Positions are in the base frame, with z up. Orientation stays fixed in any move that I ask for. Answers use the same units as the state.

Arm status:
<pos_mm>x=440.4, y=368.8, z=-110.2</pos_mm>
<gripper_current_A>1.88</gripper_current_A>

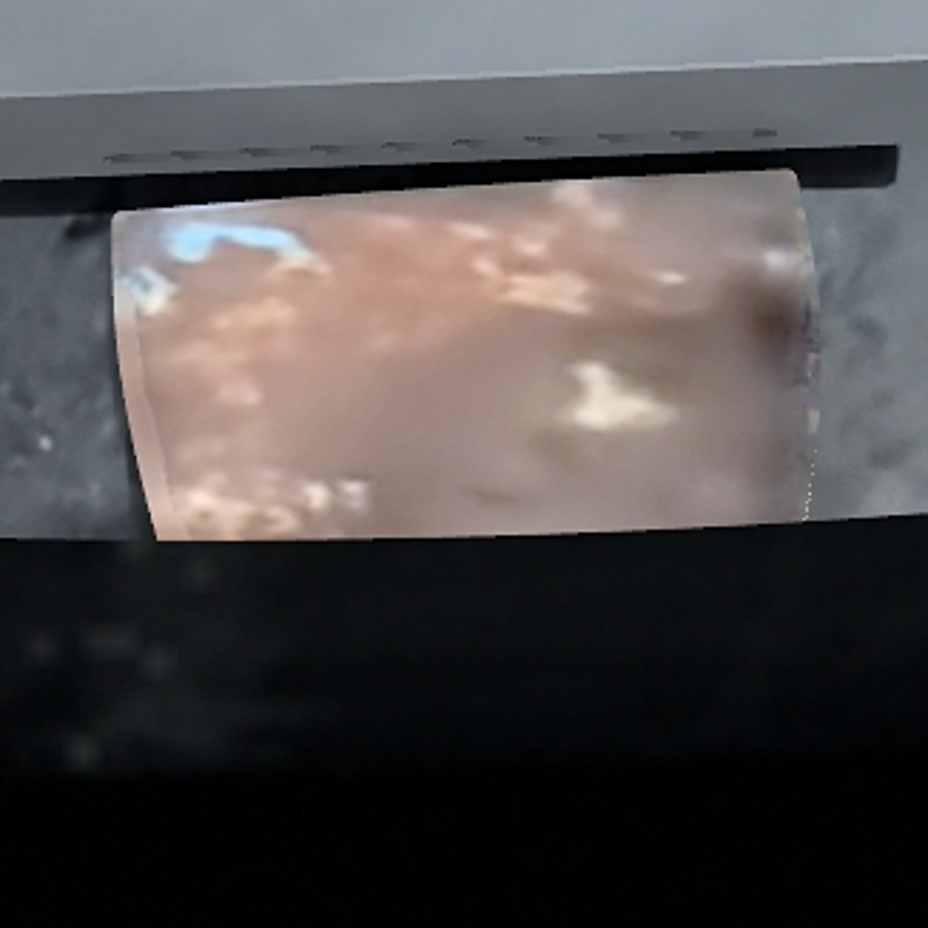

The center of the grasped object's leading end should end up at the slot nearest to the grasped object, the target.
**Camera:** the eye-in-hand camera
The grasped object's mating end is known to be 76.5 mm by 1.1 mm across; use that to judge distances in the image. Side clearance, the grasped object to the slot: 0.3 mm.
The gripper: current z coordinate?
-110.2 mm
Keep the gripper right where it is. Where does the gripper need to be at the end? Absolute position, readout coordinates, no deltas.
x=440.4, y=368.8, z=-110.2
